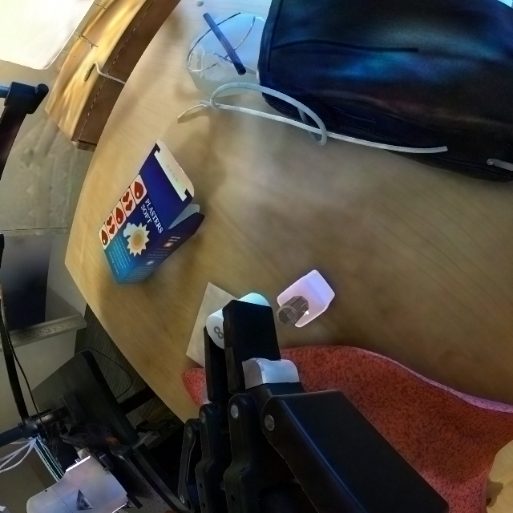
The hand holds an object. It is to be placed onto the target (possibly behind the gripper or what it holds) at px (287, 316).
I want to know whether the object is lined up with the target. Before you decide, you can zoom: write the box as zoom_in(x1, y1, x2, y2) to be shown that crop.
zoom_in(190, 240, 340, 390)
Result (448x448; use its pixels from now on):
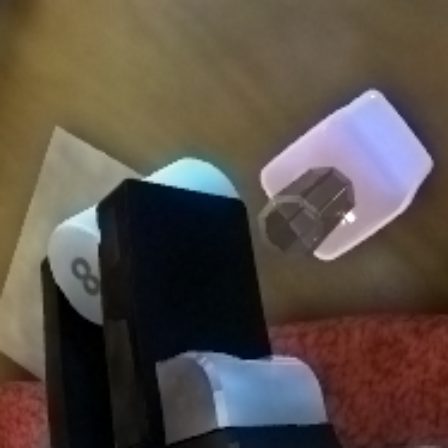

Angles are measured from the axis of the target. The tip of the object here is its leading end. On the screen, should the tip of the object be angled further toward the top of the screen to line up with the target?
No

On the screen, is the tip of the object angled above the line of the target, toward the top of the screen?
Yes

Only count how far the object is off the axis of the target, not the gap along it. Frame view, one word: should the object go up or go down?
down

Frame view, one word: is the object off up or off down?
up

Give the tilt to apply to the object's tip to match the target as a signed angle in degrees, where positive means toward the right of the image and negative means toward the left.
-13°

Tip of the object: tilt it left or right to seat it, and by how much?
Left by 13°

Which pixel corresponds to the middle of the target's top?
x=290, y=228

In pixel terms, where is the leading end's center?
x=201, y=207

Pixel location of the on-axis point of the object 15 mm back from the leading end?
x=143, y=243

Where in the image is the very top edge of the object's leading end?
x=196, y=158

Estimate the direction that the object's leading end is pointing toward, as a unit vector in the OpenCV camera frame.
[0.61, -0.23, 0.76]

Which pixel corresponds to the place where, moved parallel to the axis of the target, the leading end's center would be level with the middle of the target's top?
x=243, y=180

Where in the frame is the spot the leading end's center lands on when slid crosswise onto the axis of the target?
x=254, y=261

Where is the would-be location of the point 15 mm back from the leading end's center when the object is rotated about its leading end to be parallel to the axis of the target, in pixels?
x=159, y=233
